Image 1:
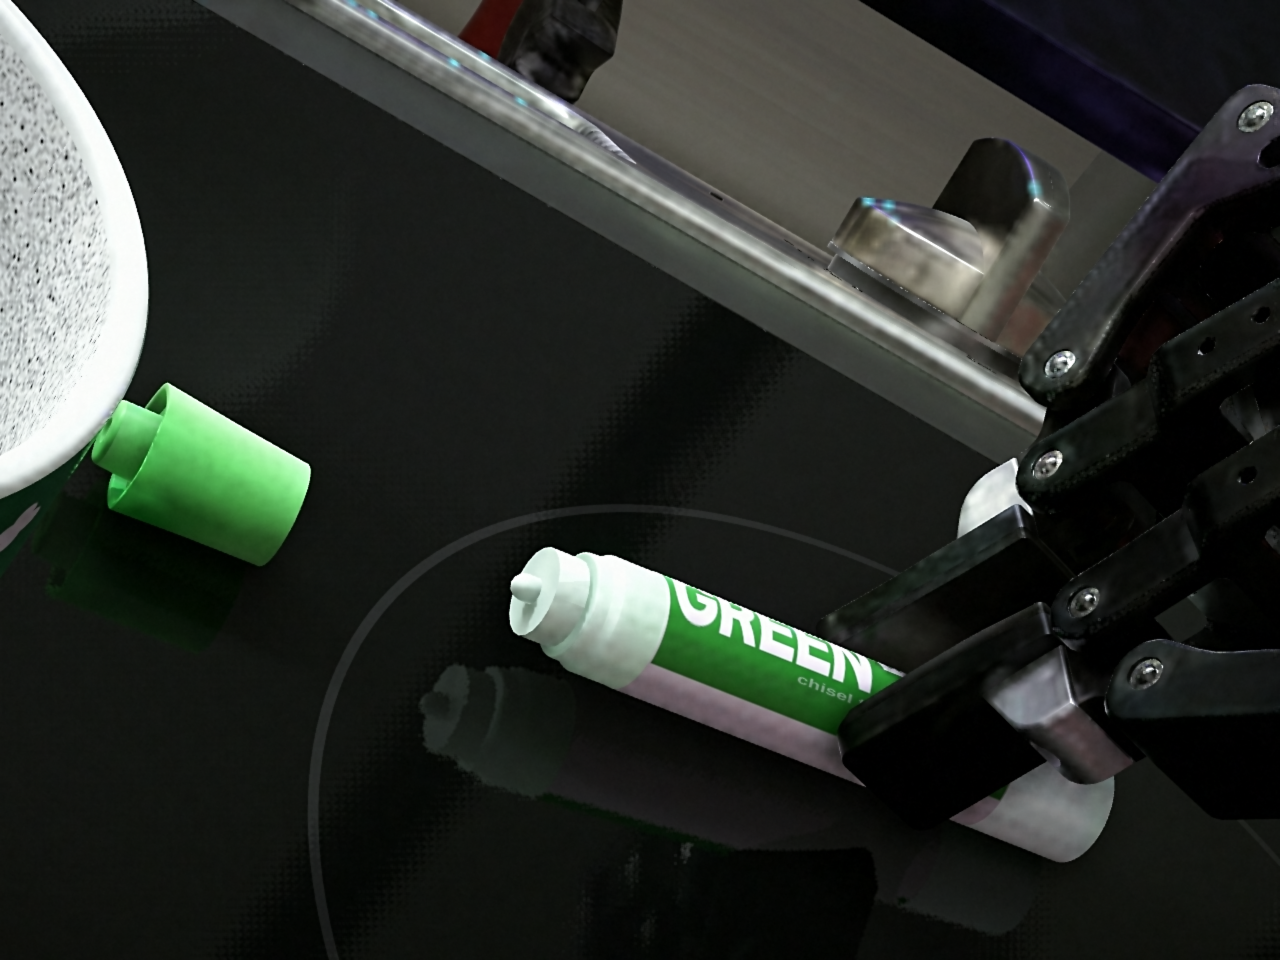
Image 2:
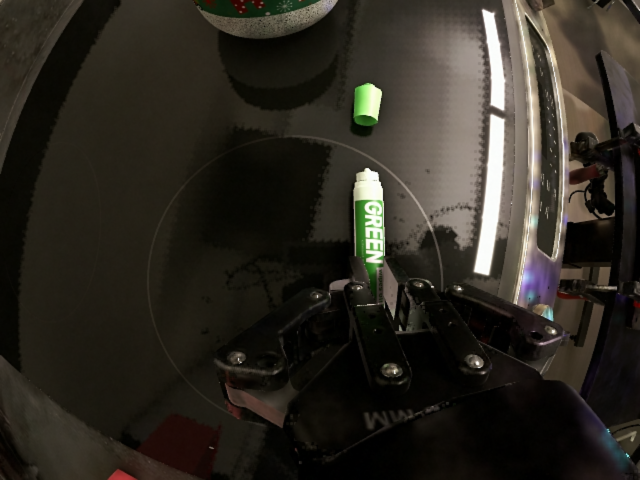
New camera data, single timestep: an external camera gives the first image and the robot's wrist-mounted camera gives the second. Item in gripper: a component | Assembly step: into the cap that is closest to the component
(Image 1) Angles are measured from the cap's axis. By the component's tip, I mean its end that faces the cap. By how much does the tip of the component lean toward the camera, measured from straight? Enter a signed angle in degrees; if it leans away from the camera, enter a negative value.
9°

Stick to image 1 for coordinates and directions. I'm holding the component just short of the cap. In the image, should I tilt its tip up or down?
Up

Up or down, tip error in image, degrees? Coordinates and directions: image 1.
Down 4°

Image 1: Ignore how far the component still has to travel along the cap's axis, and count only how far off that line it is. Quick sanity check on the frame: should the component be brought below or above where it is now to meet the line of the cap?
Below

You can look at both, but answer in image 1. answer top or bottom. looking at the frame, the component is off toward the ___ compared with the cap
top

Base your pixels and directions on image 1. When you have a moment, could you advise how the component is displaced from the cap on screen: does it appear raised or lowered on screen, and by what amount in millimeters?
Raised, 5 mm
